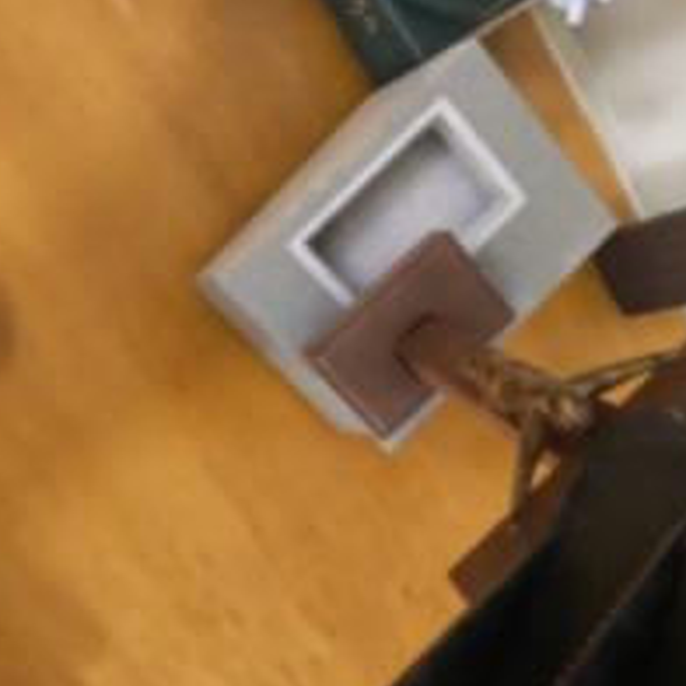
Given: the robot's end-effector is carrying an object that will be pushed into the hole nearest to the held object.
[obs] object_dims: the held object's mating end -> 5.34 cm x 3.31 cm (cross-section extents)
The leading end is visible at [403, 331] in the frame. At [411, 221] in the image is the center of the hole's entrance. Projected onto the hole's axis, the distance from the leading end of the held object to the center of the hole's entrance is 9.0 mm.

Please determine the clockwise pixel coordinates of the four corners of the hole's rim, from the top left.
[302, 242], [439, 110], [513, 201], [383, 329]
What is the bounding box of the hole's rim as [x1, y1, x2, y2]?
[302, 110, 513, 329]
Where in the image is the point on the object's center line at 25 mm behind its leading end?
[427, 342]
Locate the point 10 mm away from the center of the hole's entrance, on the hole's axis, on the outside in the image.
[420, 222]
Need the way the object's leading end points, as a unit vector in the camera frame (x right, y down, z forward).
[-0.31, -0.18, 0.93]
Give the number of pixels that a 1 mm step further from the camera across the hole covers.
3.3
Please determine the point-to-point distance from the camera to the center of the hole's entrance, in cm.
28.2 cm
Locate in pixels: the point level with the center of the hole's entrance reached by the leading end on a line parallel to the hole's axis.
[395, 326]
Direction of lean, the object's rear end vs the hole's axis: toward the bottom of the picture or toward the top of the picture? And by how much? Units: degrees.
1° up
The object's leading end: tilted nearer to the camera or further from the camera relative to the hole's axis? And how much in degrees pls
0°
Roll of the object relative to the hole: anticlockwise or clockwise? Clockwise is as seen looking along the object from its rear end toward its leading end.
Clockwise
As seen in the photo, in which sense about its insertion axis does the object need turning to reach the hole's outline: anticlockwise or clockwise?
anticlockwise
